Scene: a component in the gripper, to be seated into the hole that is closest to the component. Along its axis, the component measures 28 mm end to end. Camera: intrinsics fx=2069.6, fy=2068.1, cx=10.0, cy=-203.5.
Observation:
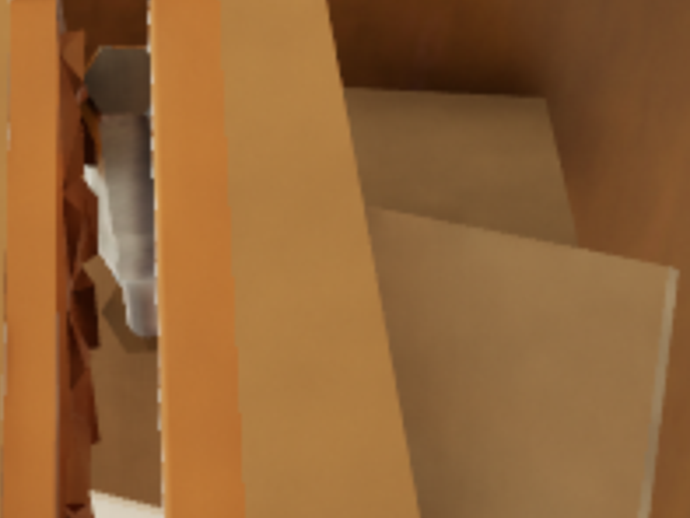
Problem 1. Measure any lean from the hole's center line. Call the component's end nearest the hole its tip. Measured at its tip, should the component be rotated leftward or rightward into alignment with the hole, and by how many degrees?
Rightward, 4°

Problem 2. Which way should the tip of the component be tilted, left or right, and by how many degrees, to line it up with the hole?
Right, 4 degrees

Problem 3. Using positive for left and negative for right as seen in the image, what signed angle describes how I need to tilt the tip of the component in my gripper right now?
-4°

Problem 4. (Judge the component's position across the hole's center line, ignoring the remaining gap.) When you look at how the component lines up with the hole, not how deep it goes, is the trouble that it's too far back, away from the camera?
No

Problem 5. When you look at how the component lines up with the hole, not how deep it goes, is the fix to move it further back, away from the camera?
Yes
